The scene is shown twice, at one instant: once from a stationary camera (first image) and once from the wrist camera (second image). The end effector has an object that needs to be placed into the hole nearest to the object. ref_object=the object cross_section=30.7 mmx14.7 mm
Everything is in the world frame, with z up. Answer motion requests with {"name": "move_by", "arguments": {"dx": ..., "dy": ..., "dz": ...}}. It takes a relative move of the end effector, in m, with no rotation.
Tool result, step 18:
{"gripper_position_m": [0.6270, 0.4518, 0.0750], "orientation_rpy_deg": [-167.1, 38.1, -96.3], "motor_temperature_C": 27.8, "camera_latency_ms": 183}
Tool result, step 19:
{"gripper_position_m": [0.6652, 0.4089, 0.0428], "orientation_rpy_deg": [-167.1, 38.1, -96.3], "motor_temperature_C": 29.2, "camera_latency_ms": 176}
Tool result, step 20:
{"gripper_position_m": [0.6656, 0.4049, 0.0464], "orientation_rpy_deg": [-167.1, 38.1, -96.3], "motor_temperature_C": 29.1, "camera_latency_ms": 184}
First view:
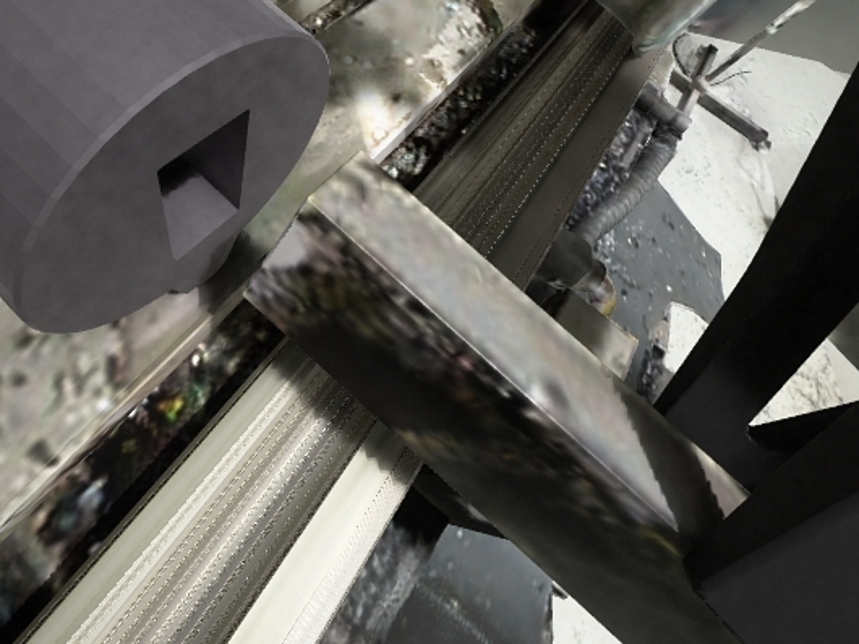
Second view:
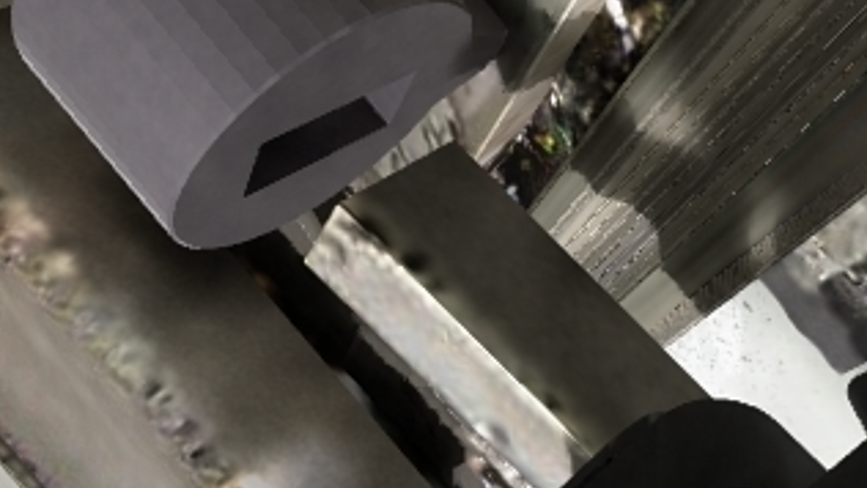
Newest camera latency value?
184 ms
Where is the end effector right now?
[0.6656, 0.4049, 0.0464]
